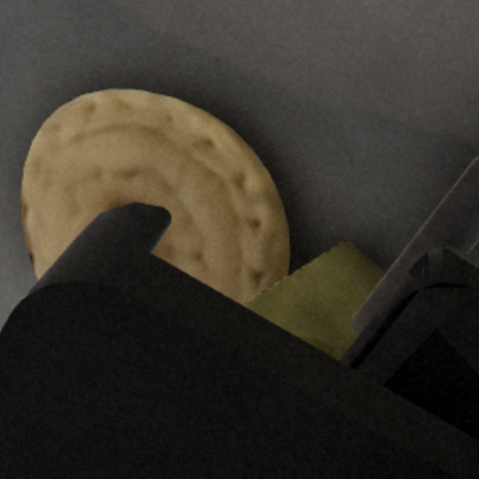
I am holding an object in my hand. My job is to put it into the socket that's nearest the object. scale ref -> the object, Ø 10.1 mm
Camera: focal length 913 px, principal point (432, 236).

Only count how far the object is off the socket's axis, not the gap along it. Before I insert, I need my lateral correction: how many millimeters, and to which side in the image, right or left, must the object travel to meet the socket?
4.0 mm, left

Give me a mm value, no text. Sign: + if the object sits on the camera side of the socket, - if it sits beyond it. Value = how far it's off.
-8.1

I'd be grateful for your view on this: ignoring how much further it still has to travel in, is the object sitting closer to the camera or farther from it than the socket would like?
farther

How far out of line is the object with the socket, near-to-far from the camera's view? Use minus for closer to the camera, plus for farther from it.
+8.1 mm
